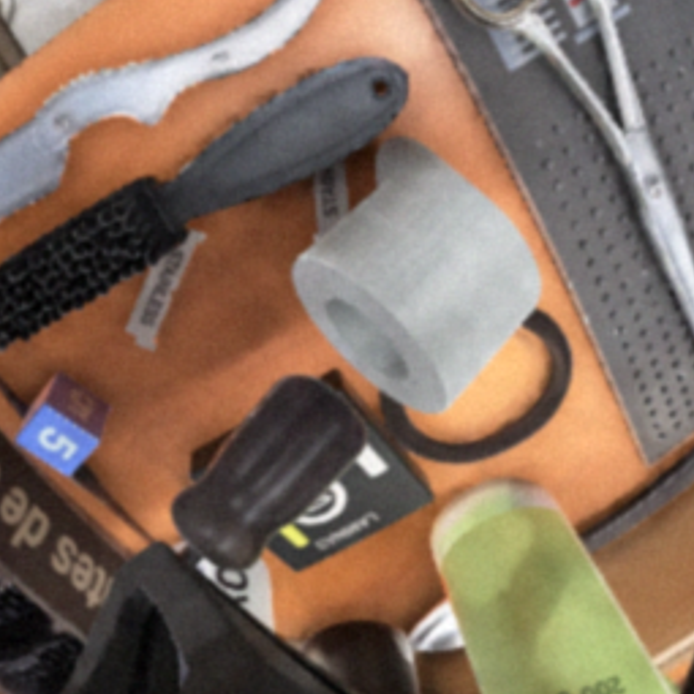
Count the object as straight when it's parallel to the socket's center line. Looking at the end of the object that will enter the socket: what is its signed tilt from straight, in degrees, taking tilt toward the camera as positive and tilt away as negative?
3°

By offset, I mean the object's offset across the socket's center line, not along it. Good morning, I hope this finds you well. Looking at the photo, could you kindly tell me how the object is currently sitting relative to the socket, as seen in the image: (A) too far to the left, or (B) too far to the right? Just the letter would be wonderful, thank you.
B

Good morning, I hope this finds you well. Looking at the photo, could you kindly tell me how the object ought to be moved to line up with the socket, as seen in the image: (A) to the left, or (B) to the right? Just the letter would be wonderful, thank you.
A

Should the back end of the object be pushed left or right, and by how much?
Left, 4°

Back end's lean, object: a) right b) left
a
